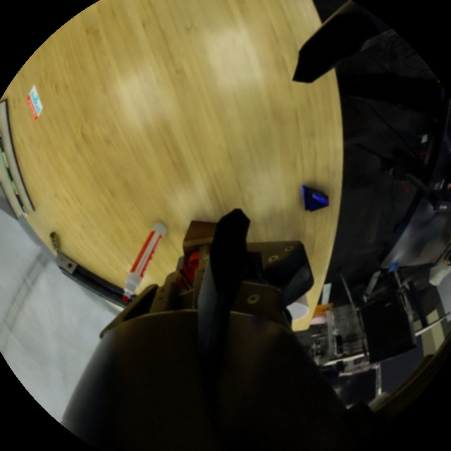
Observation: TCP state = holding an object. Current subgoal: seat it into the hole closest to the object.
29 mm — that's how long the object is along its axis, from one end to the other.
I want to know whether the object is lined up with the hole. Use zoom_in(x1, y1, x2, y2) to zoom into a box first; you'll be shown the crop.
zoom_in(140, 220, 240, 320)
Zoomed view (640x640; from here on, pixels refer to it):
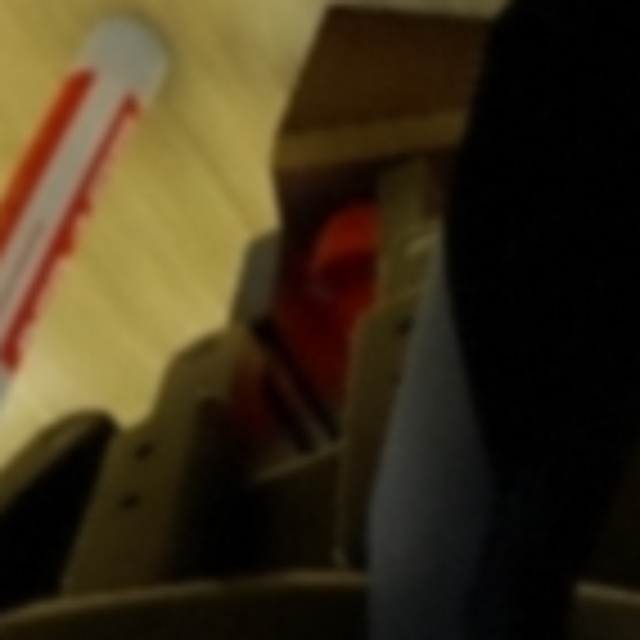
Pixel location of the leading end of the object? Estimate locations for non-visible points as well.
(368, 249)
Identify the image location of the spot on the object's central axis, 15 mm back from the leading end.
(369, 287)
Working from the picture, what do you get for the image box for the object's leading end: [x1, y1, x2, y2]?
[319, 203, 417, 294]
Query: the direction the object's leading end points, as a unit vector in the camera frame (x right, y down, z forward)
[-0.15, -0.19, 0.97]
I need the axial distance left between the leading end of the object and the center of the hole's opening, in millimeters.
1.2
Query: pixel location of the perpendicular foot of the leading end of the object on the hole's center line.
(370, 249)
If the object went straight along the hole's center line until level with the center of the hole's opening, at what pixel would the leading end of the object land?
(368, 247)
